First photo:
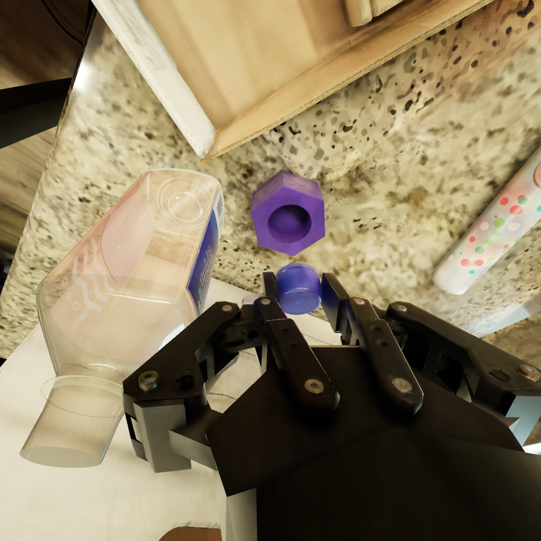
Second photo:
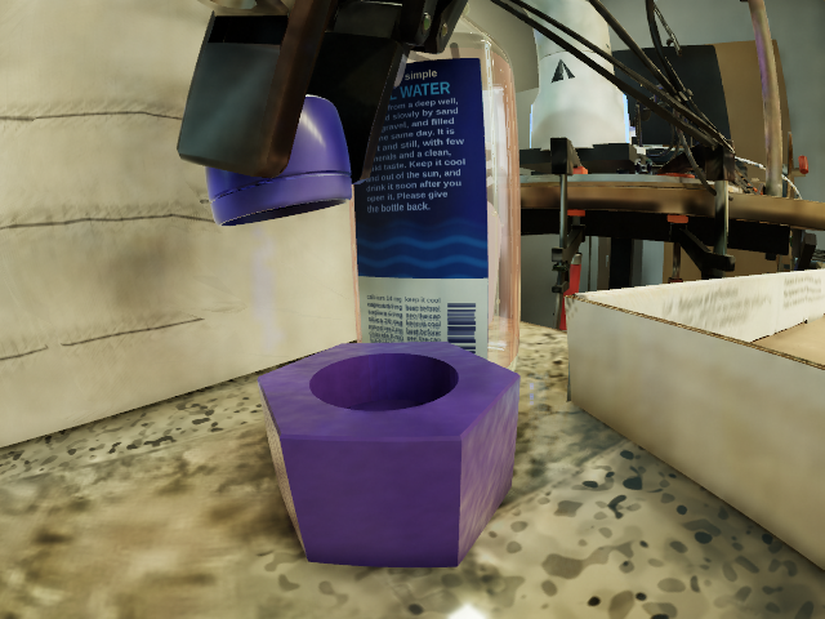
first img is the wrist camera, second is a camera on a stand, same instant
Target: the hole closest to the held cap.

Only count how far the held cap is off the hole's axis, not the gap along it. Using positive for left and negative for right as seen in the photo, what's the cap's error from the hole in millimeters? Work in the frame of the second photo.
+18.8 mm

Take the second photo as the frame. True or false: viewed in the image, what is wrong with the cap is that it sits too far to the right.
False

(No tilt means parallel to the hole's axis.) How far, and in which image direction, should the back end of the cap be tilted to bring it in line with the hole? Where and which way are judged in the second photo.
6.8° to the right

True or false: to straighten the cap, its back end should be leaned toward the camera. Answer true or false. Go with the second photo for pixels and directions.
true

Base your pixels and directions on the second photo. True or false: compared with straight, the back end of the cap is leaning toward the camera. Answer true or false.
false

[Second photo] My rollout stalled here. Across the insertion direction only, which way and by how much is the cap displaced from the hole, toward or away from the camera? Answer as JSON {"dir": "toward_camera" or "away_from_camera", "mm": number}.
{"dir": "away_from_camera", "mm": 5.3}
